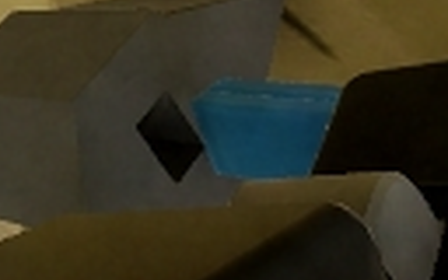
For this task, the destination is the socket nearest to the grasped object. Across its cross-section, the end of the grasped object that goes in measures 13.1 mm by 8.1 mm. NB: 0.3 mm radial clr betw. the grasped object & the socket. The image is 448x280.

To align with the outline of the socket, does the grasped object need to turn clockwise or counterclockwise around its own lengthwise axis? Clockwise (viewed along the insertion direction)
Counterclockwise

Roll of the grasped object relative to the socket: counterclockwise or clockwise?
Clockwise

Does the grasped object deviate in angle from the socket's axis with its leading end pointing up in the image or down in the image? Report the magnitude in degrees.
0.5 degrees up

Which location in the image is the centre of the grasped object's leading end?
(217,125)

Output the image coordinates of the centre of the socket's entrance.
(171,137)

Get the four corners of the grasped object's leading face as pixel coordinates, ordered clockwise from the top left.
(187,102), (220,75), (245,146), (213,175)

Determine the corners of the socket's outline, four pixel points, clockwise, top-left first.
(166,88), (205,146), (176,186), (135,127)

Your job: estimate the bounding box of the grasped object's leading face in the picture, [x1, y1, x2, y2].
[187, 75, 245, 175]

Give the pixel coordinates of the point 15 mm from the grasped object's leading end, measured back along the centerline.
(290,133)

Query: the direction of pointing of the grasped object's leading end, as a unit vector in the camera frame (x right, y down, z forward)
[-0.76, 0.04, 0.65]

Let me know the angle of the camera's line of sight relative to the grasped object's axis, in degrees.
45.9

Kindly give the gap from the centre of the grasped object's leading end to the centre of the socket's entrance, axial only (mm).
10

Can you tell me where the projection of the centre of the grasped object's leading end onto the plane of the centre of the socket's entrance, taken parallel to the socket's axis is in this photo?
(173,120)
